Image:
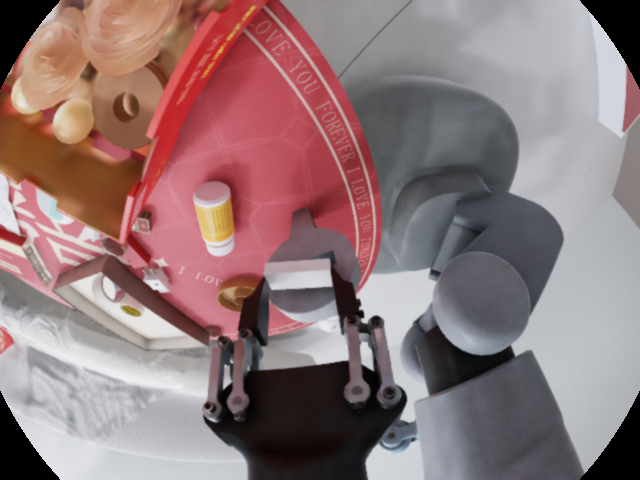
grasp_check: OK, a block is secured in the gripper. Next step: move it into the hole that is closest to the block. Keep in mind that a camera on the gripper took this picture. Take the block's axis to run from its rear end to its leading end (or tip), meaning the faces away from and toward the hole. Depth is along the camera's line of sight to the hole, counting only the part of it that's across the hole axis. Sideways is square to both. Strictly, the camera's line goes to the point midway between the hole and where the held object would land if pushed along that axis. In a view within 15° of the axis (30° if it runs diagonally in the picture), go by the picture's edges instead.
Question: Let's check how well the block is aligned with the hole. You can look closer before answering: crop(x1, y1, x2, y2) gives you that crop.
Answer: crop(250, 260, 390, 400)
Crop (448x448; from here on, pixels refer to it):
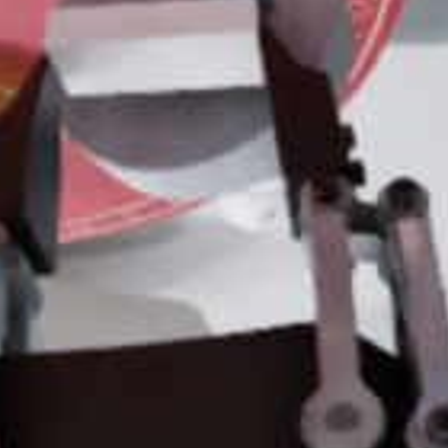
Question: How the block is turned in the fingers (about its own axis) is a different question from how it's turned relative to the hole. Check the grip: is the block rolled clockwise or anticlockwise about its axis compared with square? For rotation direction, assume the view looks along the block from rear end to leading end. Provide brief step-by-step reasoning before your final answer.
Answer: Across its leading end, its midline runs from (70, 78) to (264, 67)
Square in the fingers, that would run from (70, 88) to (263, 57)
So it's rolled about 7° clockwise
Answer: clockwise
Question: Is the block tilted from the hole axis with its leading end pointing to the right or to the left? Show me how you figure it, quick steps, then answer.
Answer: Leading end at (165, 73)
20 mm back along its center line: (150, 25)
If it were straight, that would be at (130, 33)
The difference has a component of 20.3 px to the right
At about 4.29 px/mm, that's 20.3 / 4.29 = 4.7 mm
Its rear end leans asin(4.7 / 20) = 14° that way, so its leading end points to the left
Answer: left
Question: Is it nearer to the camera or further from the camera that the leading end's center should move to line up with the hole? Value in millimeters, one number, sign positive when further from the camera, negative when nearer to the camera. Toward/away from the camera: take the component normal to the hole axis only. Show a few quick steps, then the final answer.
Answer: Leading end at (165, 73), hole at (178, 20)
Gap along the axis ≈ 6.5 mm
Pushed straight in, it lands at (176, 85)
Its miss has a component of 48.9 px nearer to the camera
Scale that way ≈ 2.93 px/mm
Offset = 48.9 / 2.93 = 16.7 mm
Answer: 16.7
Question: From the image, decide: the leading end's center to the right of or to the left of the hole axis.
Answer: left
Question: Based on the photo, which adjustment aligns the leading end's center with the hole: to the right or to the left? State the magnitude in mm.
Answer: right, 11.5 mm
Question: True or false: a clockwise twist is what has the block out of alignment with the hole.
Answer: True
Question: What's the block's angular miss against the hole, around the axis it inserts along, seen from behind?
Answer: 7 degrees clockwise
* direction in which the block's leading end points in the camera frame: [0.12, 0.69, 0.71]
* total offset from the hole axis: 20.2 mm
